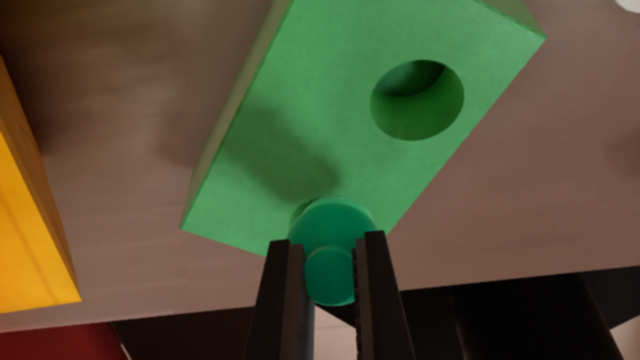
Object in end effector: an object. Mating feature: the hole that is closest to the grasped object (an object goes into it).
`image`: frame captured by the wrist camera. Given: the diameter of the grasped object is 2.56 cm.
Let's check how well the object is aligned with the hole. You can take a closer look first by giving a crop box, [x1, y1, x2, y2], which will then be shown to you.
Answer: [160, 0, 520, 360]
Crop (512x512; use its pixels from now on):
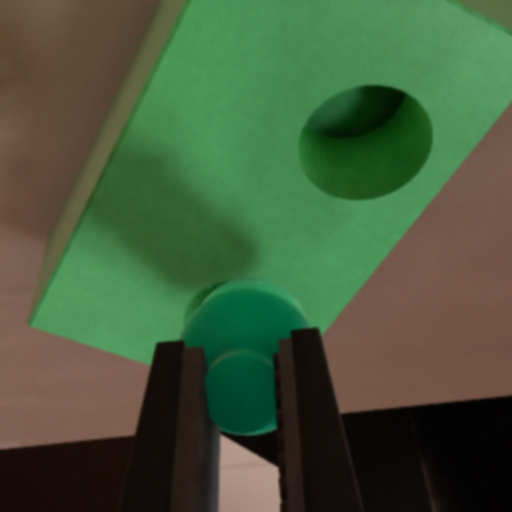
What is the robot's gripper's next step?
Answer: Swing the object's rear end 3 degrees right and 32 degrees away from the camera, pivoting on its leading end. Shift the object 2.4 mm left and 15.1 mm away from the camera. Then guide it straight in.
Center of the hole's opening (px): [239, 321]
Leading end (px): [251, 334]
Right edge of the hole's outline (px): [296, 318]
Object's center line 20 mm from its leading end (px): [247, 359]
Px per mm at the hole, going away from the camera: 3.1
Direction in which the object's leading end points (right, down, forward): [0.06, -0.14, 0.99]
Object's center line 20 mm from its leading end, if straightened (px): [255, 410]
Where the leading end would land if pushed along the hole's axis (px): [247, 272]
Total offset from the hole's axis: 15.3 mm
